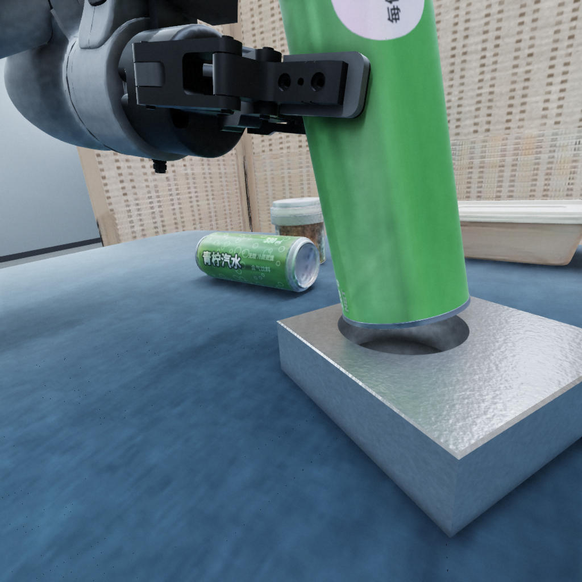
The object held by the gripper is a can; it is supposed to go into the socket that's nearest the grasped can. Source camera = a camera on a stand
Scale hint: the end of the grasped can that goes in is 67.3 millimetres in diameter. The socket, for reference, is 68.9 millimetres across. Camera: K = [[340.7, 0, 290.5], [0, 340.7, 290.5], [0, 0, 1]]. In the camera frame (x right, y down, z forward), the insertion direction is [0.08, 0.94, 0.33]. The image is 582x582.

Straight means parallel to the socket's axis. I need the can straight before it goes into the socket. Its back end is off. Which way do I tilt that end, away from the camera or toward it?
Toward the camera.

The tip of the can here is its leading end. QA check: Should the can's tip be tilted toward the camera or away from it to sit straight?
The tip should be tilted 4° away from the camera.
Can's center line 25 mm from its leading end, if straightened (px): (404, 262)

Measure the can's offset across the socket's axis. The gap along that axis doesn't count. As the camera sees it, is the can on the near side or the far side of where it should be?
the far side
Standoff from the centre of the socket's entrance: 9.2 mm
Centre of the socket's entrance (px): (400, 323)
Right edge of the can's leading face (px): (469, 298)

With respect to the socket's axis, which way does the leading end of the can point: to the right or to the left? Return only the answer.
Right

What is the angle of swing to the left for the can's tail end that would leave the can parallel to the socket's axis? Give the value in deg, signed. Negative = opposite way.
-10
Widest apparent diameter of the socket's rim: 132 px
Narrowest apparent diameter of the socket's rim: 53 px
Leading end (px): (402, 306)
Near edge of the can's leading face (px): (401, 328)
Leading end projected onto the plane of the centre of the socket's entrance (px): (402, 321)
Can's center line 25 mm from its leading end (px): (395, 262)
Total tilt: 11°
